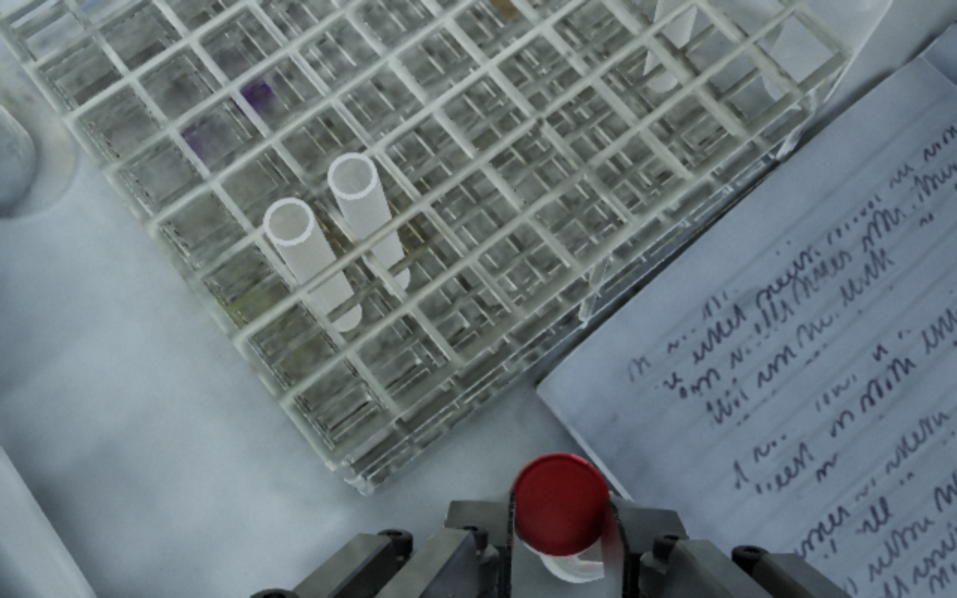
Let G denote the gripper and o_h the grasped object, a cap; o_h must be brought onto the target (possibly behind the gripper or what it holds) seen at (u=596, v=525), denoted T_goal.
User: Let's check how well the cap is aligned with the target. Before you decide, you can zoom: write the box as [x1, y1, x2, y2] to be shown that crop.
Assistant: [390, 328, 660, 598]
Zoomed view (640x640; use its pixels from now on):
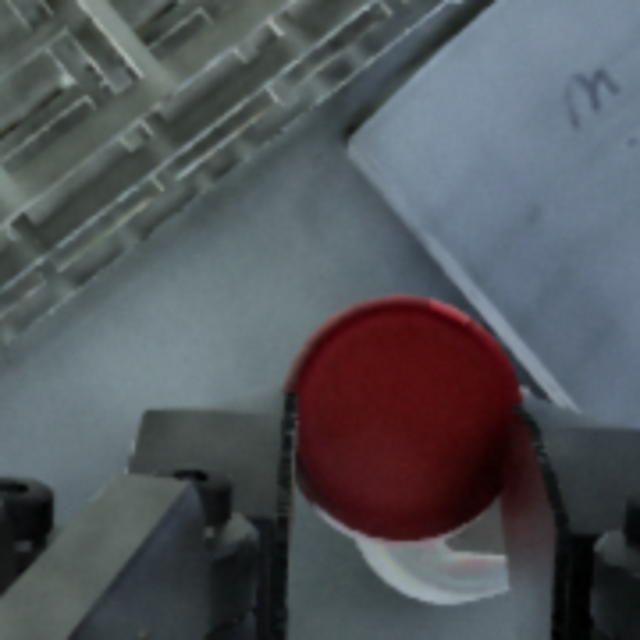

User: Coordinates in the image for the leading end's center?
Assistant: x=398, y=429

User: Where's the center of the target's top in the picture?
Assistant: x=489, y=467

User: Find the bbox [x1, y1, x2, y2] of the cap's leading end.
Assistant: [282, 313, 514, 548]

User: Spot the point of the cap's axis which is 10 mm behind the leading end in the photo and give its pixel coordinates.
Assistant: x=401, y=418

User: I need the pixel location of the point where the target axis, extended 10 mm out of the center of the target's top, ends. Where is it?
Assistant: x=500, y=459

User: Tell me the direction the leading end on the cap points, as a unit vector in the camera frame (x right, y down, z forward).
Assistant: [0.05, 0.30, 0.95]

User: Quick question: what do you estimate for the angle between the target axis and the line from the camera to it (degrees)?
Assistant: 7 degrees

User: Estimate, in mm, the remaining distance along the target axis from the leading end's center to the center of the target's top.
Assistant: Unclear when looking along the axis: probably 0 to 24 mm. A look from the side would settle it.

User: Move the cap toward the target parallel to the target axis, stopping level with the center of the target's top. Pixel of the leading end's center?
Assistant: x=394, y=433

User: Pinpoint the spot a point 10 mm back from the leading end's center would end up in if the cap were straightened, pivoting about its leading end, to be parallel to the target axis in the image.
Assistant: x=405, y=419

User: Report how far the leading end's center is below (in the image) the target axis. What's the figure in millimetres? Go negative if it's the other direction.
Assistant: -3

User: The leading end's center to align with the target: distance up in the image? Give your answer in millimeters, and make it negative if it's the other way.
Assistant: -3

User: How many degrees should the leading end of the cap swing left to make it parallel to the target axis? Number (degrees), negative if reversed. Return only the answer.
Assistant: +2

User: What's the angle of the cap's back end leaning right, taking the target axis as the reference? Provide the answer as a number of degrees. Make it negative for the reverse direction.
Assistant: -2
